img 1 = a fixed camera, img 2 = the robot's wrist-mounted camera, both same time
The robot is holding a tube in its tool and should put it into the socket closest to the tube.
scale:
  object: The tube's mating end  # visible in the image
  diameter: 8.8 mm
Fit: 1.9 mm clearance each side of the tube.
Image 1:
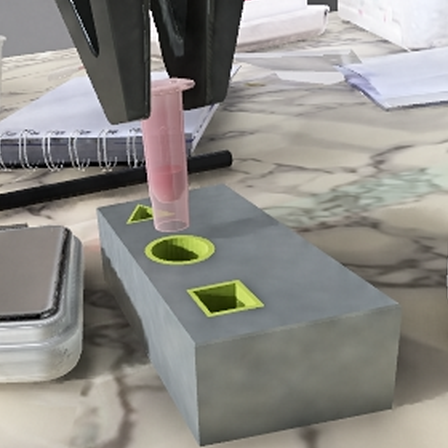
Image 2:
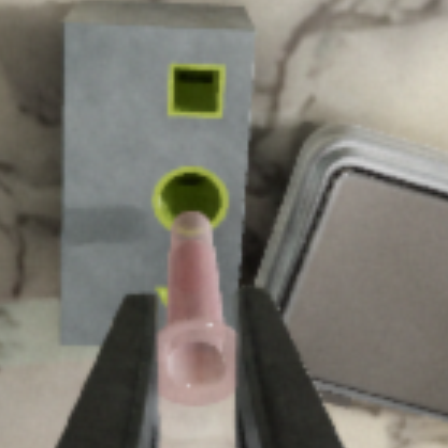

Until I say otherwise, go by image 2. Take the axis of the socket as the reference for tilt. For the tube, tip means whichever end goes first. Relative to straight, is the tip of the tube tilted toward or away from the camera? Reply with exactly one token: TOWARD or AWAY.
TOWARD

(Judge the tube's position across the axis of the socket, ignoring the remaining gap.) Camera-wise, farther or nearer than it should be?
Farther

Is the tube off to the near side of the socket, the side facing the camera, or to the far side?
far
